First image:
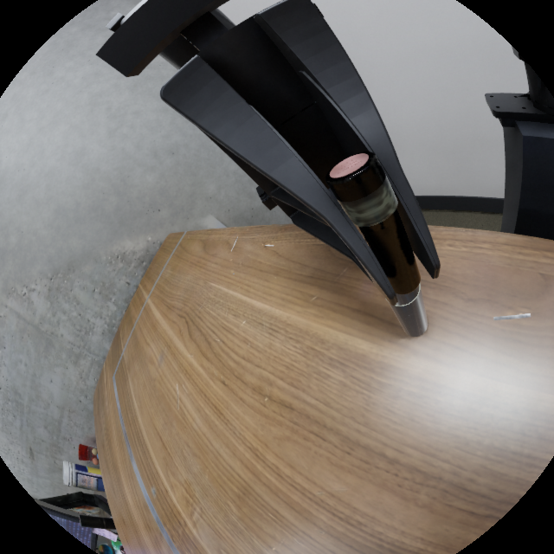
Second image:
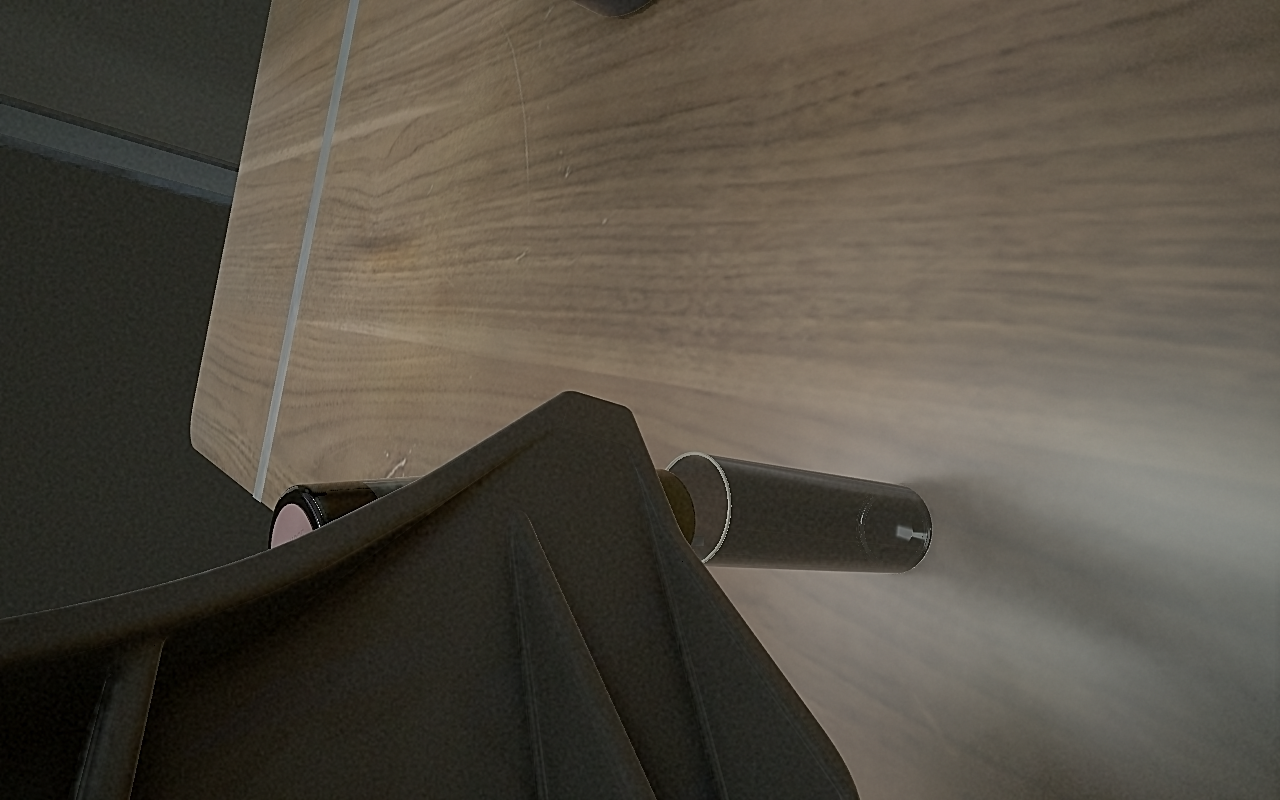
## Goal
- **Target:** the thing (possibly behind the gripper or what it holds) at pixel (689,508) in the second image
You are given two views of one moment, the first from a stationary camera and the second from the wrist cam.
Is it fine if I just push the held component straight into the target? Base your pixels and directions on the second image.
Not yet. Swing the held component's rear end 9 degrees toward the top of the picture and 4 degrees away from the viewer, pivoting on its leading end. Shift the held component 1.7 mm toward the top of the picture and 2.2 mm toward the viewer. Then slide it straight in.
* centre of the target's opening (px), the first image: [401, 287]
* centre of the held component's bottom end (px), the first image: [404, 280]
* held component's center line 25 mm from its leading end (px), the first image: [389, 242]
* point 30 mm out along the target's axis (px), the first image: [385, 252]
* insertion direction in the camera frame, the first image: [0.61, 0.48, 0.63]
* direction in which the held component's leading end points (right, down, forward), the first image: [0.61, 0.61, 0.51]
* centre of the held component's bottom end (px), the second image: [662, 516]
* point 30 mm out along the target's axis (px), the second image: [535, 493]
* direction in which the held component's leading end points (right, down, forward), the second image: [0.73, 0.00, 0.68]
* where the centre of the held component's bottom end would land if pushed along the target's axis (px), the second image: [679, 518]
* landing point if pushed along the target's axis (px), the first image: [406, 284]
